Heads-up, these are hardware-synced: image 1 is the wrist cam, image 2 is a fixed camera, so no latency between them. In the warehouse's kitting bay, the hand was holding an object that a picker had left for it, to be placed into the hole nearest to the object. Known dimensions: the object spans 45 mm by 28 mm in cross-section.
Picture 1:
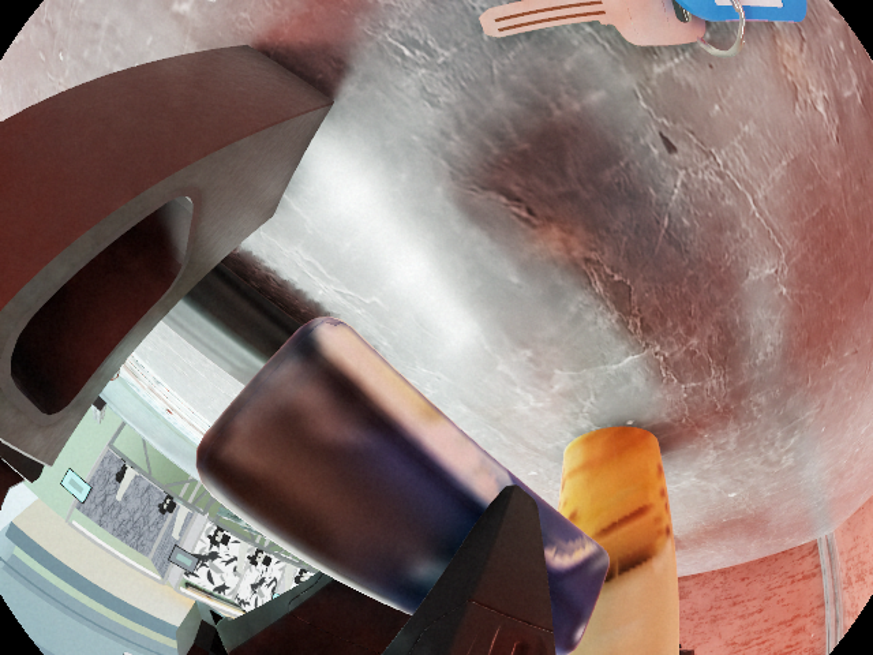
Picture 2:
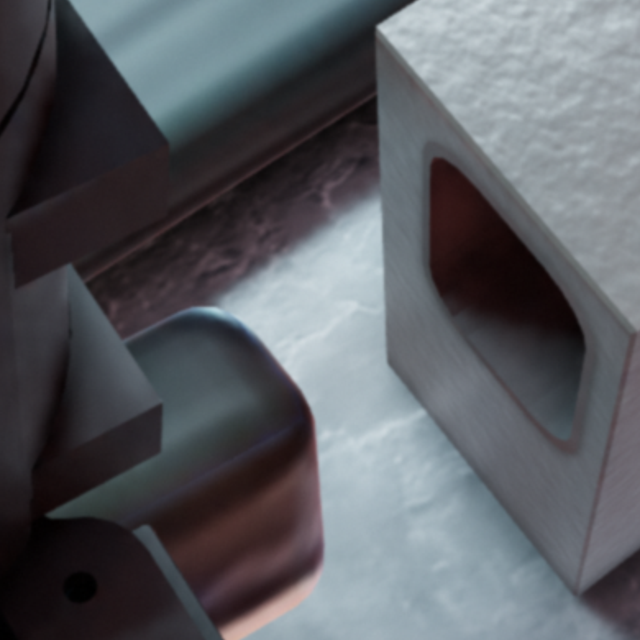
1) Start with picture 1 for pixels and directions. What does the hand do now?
Swing the object's rear end 9 deg up in the image, pivoting on its leading end. Turn it 13 deg clockwise, as seen from its rear end. Shift the object 5.7 mm down in the image and 7.5 mm toward the camera. Then slide it straight in.

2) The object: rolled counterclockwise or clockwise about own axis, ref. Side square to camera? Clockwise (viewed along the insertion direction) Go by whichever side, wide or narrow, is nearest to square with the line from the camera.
clockwise

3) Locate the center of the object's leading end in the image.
(249, 382)

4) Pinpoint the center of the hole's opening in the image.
(111, 304)

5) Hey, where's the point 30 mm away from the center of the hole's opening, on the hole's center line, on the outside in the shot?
(223, 399)

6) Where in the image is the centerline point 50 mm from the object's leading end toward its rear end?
(418, 517)

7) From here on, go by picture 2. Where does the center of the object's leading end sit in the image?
(287, 435)

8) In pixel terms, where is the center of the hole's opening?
(502, 304)

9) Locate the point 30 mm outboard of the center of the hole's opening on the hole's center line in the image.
(319, 433)

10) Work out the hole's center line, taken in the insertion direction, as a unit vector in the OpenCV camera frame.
[0.78, -0.53, 0.34]

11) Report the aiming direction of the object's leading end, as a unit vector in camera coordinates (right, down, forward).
[0.80, -0.42, 0.43]

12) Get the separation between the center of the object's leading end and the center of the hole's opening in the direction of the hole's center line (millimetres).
32.2 mm

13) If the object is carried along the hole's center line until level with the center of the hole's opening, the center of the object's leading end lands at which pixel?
(478, 301)

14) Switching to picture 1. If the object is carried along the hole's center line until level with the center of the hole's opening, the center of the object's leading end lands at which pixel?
(138, 292)
